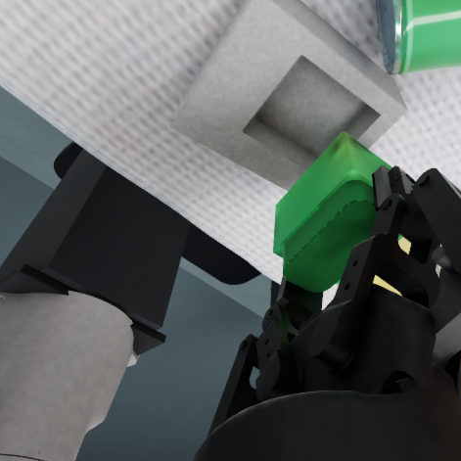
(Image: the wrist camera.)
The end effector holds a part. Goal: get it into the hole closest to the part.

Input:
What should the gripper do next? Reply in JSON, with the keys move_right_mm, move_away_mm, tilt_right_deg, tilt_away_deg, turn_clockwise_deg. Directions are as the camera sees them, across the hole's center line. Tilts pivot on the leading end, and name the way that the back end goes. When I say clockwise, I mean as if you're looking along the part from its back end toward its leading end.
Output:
{"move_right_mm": -16.9, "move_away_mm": -26.3, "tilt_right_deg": -1, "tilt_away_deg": 6, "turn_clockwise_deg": -1}
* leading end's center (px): [348, 197]
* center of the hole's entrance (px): [311, 123]
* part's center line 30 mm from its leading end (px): [355, 229]
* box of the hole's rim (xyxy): [241, 54, 381, 178]
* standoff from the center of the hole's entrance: 45.1 mm
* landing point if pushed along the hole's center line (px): [341, 153]
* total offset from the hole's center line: 31.3 mm
